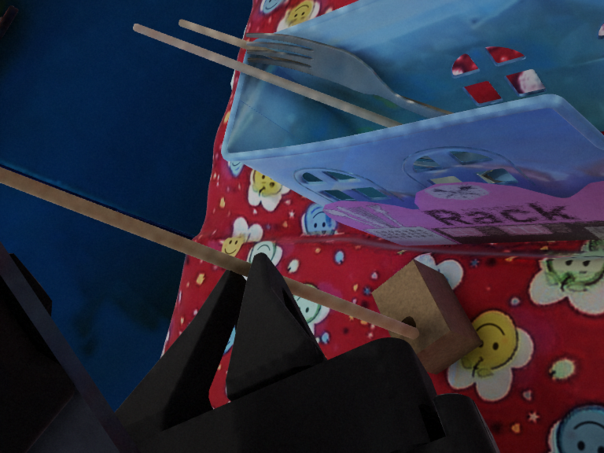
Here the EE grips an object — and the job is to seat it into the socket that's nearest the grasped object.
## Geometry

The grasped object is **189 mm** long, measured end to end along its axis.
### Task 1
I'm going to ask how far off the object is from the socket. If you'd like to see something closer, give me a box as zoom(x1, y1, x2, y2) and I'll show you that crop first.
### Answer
zoom(360, 270, 460, 370)
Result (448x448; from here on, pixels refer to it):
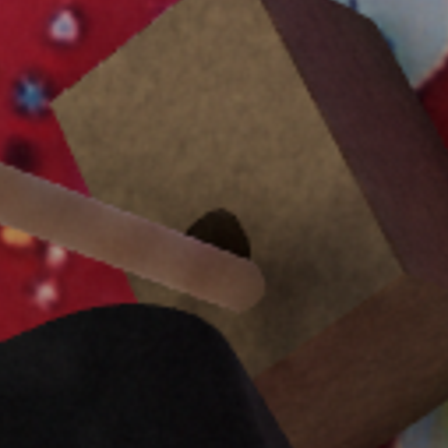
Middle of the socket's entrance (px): (213, 251)
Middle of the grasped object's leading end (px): (246, 287)
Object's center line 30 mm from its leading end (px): (66, 218)
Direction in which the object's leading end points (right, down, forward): [0.68, 0.34, 0.65]
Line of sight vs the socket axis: 36°
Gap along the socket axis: 2 mm
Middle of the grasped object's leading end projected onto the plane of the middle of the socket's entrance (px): (258, 291)
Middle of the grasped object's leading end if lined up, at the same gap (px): (202, 247)
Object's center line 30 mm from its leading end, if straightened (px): (63, 220)
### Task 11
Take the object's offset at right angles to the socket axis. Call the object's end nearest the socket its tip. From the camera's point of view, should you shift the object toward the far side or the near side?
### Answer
The far side
